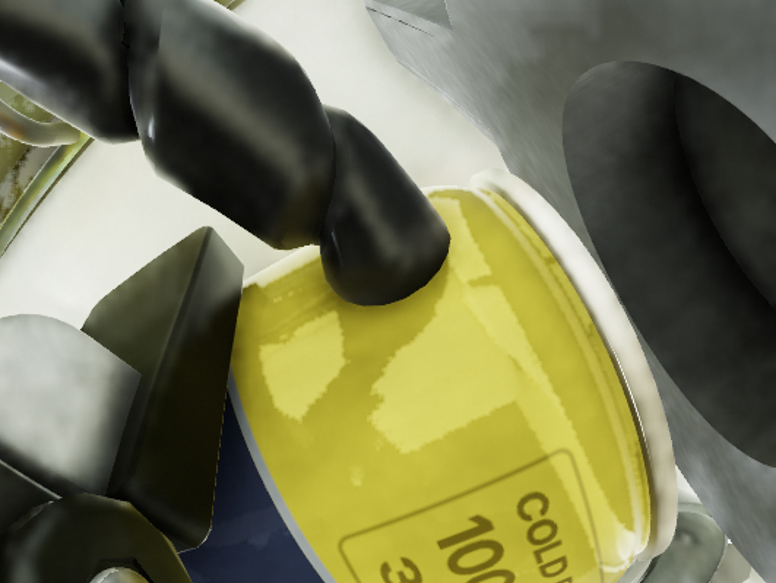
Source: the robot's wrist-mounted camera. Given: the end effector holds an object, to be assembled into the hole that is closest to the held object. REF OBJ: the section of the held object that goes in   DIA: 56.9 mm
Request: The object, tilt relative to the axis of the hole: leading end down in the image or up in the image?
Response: Down

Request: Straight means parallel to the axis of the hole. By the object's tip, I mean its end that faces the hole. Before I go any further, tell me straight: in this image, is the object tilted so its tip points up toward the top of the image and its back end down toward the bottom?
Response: No

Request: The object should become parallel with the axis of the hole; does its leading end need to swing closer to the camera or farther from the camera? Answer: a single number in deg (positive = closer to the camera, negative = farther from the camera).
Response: 1

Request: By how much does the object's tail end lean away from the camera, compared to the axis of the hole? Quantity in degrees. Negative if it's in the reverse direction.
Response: -1

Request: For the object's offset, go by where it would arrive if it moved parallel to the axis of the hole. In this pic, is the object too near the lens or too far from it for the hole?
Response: Too far

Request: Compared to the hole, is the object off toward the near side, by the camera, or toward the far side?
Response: Toward the far side, 1.0 mm.

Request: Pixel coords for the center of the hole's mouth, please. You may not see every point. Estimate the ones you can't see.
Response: [689, 278]

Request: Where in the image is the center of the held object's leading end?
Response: [573, 361]

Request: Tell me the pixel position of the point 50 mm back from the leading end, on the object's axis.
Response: [250, 499]

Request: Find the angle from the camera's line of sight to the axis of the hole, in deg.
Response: 62°

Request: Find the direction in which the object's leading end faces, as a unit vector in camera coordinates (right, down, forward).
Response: [0.86, -0.42, -0.28]

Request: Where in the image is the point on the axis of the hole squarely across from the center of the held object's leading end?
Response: [573, 357]

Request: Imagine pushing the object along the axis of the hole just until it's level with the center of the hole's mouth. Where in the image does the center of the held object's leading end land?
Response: [688, 283]

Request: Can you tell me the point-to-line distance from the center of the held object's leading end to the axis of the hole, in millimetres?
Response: 1.1 mm
